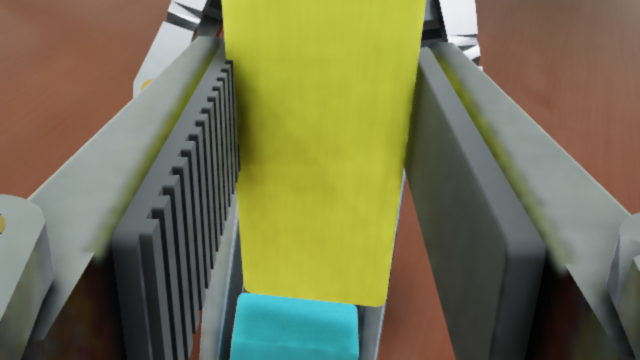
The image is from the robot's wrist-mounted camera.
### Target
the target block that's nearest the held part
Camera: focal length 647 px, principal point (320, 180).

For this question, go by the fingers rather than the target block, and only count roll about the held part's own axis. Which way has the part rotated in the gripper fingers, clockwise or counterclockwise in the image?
Clockwise
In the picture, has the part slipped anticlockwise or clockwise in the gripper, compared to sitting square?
clockwise
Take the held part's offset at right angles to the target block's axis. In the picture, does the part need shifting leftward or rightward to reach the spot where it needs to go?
It needs shifting leftward.
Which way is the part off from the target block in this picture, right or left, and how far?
Right, 2.5 mm
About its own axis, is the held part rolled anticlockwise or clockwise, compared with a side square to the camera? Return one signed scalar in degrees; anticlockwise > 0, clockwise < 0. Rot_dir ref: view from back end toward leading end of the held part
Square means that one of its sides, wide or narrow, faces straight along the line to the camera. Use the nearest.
-6
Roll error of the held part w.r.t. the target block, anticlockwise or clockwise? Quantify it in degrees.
6° clockwise
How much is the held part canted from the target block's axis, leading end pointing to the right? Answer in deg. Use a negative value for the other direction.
7
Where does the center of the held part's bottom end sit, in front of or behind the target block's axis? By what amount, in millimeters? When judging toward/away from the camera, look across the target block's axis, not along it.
2.1 mm in front
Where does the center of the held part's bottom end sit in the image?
(317, 277)
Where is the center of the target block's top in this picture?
(297, 320)
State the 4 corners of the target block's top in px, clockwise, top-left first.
(239, 289), (357, 301), (359, 353), (232, 341)
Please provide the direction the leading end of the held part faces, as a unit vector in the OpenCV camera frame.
[-0.02, 0.77, 0.63]
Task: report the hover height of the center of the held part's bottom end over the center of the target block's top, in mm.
17.7
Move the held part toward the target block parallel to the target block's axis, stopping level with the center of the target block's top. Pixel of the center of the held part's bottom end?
(306, 330)
